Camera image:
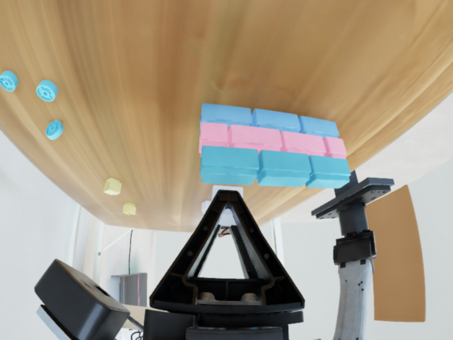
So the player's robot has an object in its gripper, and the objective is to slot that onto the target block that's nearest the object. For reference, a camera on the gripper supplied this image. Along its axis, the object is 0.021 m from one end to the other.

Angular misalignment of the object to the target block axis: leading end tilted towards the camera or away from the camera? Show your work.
If it were straight, the object would be seen about 70° from end-on
It's seen about 56° from end-on
Its rear end leans 70 - 56 = 14° towards the camera, so its leading end points away from the camera
So: Away

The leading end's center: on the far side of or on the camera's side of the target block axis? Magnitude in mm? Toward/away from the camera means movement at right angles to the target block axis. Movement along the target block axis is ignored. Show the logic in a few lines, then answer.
Leading end at x=226, y=194, target block at x=228, y=179
Gap along the axis ≈ 9.2 mm
Pushed straight on, it lands at x=226, y=182
Its miss has a component of 2.3 px away from the camera
Scale that way ≈ 0.56 px/mm
Offset = 2.3 / 0.56 = 4.1 mm
So: Far side, 4.1 mm

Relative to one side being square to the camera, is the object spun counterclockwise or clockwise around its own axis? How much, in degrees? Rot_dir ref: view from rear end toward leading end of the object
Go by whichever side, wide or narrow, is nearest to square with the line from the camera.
Clockwise, 4°

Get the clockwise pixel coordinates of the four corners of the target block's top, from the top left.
x=202, y=172, x=258, y=175, x=251, y=185, x=201, y=183

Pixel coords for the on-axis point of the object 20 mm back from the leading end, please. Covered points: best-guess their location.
x=225, y=219

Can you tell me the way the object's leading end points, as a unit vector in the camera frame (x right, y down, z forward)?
[0.03, -0.76, 0.64]

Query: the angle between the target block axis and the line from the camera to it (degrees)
66°

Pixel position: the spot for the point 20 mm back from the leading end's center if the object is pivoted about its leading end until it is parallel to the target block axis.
x=227, y=222

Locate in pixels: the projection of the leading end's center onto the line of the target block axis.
x=229, y=192
